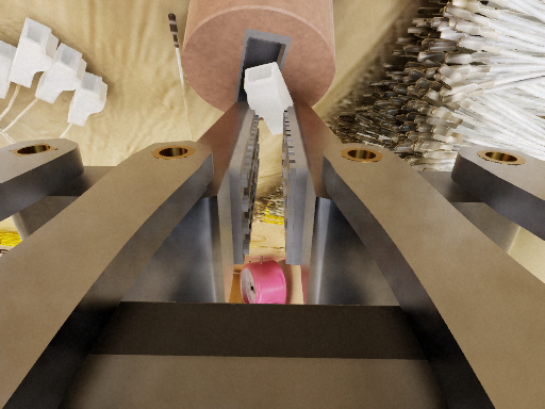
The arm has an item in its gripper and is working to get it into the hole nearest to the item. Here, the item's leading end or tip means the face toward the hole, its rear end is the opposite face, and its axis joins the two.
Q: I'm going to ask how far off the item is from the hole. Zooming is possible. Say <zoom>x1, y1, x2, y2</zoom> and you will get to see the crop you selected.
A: <zoom>150, 0, 330, 180</zoom>
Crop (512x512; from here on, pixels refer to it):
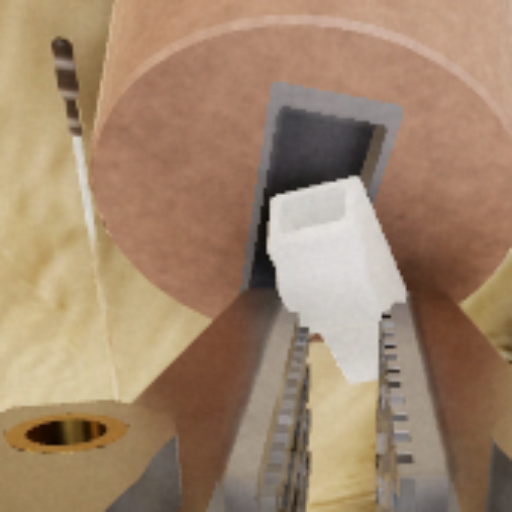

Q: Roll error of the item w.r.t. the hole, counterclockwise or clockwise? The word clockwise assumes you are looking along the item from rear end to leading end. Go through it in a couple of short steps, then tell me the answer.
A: Across its leading end, its midline runs from (313, 276) to (394, 258)
Matched to the hole, that would run from (311, 261) to (395, 274)
So it's rolled about 30° counterclockwise
So: counterclockwise

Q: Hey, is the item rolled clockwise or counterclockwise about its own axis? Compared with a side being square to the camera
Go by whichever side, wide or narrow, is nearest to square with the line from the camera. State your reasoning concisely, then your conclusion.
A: Across its leading end, its midline runs from (313, 276) to (394, 258)
Square to the camera, that would run from (310, 266) to (396, 268)
So it's rolled about 19° counterclockwise
So: counterclockwise

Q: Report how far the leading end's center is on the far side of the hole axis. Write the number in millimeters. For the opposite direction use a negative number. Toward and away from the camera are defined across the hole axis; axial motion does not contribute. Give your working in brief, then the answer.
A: Leading end at (353, 267), hole at (310, 217)
Gap along the axis ≈ 0.6 mm
Pushed straight in, it lands at (353, 263)
Its miss has a component of 43.8 px away from the camera
Scale that way ≈ 6.16 px/mm
Offset = 43.8 / 6.16 = 7.1 mm
So: 7.1

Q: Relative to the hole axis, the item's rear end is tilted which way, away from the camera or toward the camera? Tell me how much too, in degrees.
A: toward, 1°

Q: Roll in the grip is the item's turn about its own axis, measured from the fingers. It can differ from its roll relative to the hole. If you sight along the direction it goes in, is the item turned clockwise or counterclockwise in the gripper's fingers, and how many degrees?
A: Counterclockwise, 19 degrees

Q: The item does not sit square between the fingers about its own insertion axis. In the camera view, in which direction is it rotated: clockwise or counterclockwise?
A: Counterclockwise
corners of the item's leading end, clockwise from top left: (268, 194), (359, 172), (423, 327), (349, 341)
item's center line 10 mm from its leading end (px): (352, 340)
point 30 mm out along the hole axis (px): (297, 464)
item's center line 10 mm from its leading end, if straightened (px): (351, 340)
